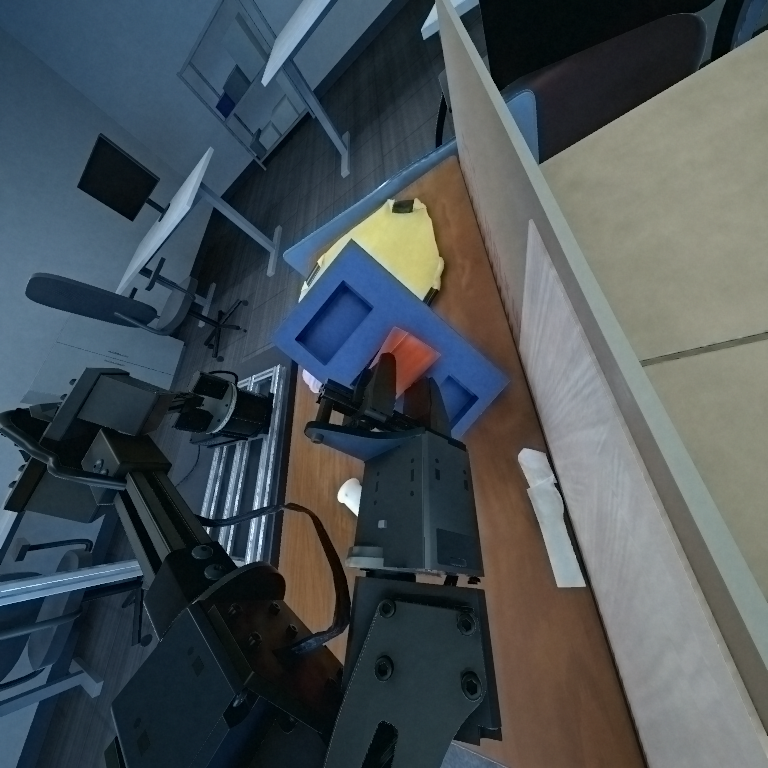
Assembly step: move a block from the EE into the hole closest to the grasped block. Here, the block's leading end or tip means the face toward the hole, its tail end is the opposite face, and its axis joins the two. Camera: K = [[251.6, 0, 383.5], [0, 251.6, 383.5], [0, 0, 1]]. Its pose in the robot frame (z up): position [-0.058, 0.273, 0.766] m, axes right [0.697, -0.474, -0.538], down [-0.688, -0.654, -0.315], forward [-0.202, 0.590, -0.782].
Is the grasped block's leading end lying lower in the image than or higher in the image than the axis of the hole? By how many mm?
Higher, 0.1 mm
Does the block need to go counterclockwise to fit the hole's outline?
No
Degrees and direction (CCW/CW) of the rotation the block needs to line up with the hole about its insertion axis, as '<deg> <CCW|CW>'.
10 CW
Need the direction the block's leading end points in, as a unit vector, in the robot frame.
[-0.13, 0.89, -0.43]
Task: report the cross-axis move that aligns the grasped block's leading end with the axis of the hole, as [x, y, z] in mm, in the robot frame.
[-0.3, 0.1, 0.2]
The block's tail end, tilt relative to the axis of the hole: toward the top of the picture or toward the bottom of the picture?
Down
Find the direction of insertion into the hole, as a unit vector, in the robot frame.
[-0.16, 0.65, -0.74]
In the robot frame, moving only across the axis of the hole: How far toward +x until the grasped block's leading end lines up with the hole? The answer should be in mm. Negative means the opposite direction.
-0.3
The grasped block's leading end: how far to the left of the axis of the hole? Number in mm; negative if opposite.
-0.3
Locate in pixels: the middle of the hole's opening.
(388, 369)
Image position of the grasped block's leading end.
(388, 369)
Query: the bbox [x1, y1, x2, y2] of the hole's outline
[348, 327, 428, 410]
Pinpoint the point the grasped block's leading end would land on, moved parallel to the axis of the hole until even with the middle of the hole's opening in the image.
(388, 369)
